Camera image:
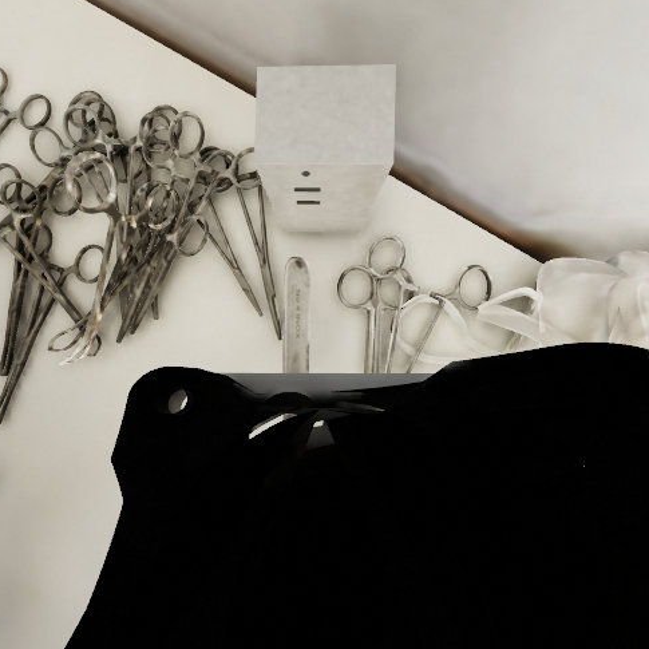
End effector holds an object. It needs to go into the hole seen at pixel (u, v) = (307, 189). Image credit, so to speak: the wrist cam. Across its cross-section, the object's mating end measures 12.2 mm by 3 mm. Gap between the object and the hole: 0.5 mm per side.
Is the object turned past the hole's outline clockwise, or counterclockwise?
clockwise
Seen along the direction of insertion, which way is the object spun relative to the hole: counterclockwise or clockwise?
It's spun clockwise.
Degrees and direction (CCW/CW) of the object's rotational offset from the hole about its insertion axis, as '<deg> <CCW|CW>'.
18 CW
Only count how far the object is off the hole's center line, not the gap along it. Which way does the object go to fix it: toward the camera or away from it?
Away from the camera, 2.6 mm.
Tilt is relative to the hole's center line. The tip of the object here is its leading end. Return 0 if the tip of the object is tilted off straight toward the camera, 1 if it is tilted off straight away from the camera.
1
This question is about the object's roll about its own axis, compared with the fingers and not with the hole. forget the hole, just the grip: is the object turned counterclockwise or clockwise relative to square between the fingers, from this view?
clockwise
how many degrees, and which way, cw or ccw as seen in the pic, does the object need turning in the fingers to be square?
12° ccw
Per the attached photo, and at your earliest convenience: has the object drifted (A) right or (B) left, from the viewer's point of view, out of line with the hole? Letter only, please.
B
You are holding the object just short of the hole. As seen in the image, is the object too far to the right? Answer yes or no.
No
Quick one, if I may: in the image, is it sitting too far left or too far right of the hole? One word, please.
left
